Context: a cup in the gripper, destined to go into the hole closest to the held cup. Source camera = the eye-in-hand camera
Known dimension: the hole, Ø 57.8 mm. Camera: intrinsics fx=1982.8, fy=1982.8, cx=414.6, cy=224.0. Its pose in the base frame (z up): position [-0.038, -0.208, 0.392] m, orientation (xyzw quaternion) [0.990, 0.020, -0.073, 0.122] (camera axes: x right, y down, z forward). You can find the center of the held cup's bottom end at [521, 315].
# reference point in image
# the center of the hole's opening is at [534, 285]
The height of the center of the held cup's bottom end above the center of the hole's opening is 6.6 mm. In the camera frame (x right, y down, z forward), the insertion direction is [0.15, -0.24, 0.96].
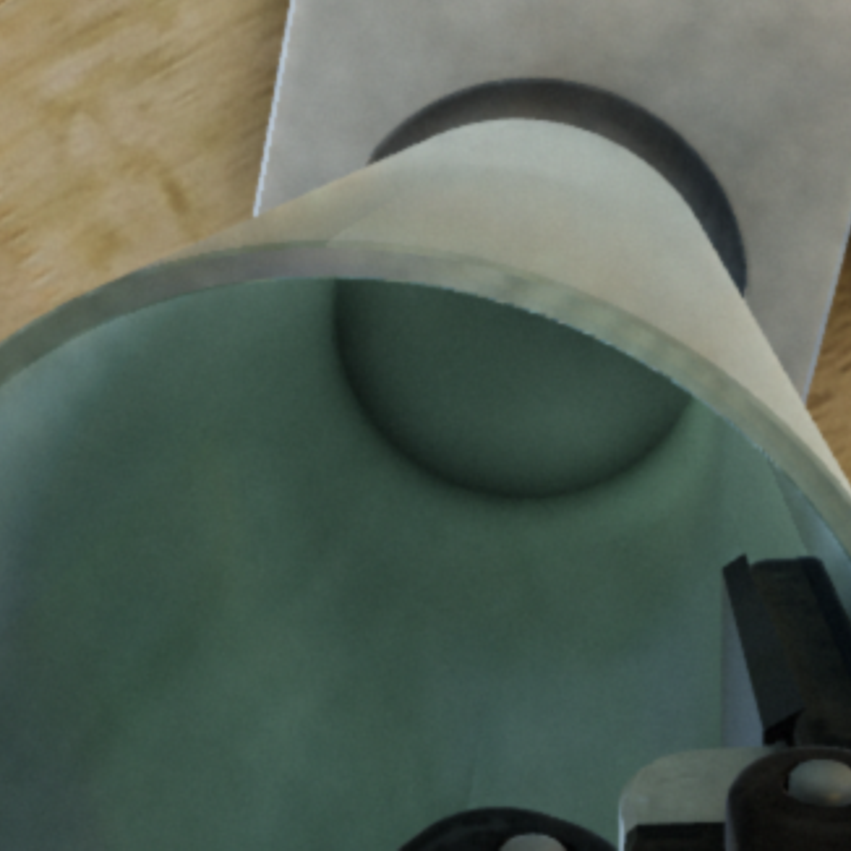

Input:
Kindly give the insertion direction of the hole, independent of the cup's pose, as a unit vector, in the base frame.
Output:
[0.00, 0.00, -1.00]
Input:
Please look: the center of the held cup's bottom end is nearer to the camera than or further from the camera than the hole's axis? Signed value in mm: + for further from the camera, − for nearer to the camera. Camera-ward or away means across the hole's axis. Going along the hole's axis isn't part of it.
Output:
3
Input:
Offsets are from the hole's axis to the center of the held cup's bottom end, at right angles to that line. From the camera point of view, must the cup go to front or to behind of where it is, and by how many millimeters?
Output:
To front, 3 mm
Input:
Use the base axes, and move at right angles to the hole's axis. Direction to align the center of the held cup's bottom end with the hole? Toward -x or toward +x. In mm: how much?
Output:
1 mm +x
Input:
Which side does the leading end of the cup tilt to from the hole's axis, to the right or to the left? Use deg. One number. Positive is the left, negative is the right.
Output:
0.2
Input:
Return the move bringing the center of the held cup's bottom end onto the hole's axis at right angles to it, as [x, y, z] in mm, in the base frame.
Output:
[1.1, 2.5, 0.0]
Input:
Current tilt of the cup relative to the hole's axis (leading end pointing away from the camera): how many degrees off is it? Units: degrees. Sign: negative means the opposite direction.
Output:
-0.4
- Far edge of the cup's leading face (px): [460, 492]
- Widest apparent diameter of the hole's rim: 421 px
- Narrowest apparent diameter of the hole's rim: 400 px
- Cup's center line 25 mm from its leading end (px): [501, 374]
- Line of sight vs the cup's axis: 17.7°
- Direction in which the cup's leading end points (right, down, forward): [0.15, -0.25, 0.96]
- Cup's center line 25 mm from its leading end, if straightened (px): [501, 372]
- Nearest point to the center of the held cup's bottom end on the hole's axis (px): [530, 298]
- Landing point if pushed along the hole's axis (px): [526, 301]
